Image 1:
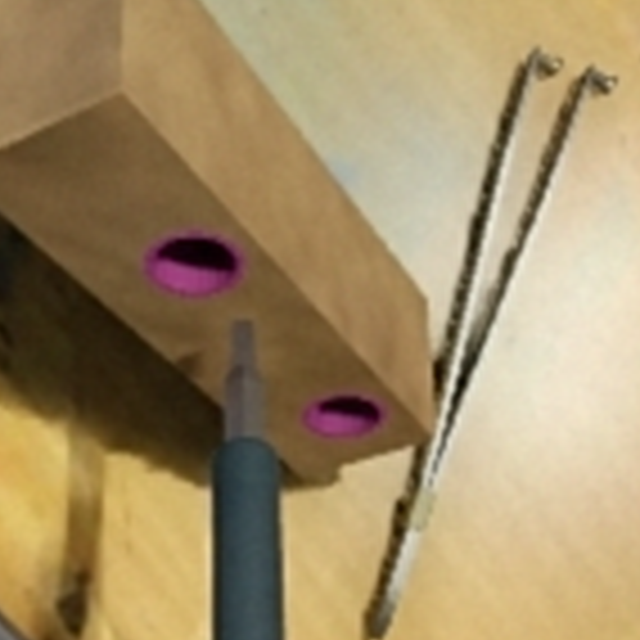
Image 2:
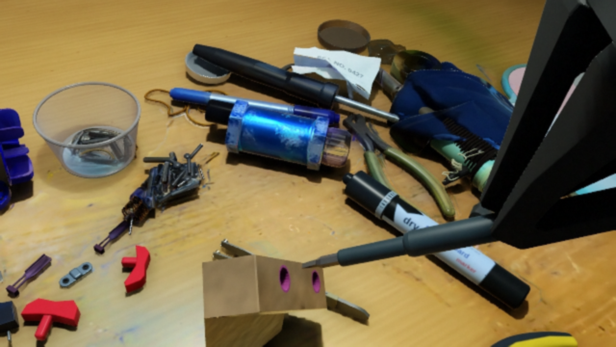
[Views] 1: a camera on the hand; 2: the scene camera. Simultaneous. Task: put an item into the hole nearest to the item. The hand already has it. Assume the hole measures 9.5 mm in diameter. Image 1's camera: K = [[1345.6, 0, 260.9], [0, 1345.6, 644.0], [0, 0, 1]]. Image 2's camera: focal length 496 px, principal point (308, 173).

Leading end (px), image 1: (242, 320)
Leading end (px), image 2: (302, 266)
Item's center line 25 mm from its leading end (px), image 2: (357, 255)
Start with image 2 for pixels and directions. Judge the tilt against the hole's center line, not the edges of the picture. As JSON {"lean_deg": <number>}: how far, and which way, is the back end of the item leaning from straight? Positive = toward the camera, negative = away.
{"lean_deg": 3.2}
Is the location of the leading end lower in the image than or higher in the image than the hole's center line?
Higher
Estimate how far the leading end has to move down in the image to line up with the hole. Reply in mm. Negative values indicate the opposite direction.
+4
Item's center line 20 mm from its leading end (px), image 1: (245, 474)
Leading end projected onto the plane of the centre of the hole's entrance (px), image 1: (242, 265)
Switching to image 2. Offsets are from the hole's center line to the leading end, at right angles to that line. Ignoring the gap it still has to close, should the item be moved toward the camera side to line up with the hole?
Yes
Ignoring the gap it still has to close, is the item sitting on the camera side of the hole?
No
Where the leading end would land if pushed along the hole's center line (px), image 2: (286, 268)
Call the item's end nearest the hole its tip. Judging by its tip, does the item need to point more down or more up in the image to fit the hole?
up
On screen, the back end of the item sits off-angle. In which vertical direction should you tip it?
Down
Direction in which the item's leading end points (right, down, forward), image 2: [-0.90, 0.25, 0.37]
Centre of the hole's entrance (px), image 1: (194, 265)
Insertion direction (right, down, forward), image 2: [-0.92, 0.19, 0.33]
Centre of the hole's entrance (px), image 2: (284, 278)
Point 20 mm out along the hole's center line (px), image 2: (329, 272)
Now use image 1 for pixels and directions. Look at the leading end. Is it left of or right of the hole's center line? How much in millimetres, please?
5 mm right
